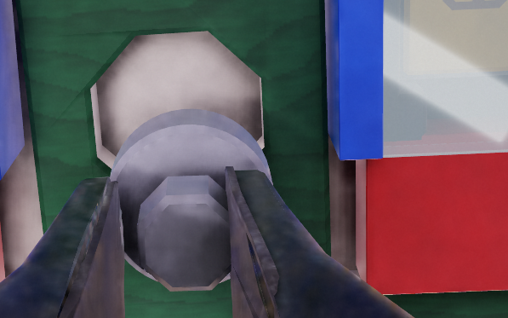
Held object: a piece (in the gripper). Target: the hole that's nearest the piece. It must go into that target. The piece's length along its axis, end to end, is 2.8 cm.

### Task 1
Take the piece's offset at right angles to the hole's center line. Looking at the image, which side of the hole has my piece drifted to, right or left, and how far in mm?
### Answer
Right, 2.6 mm
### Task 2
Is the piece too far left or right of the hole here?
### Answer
right
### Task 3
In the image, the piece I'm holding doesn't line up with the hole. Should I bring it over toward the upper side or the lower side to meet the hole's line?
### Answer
upper
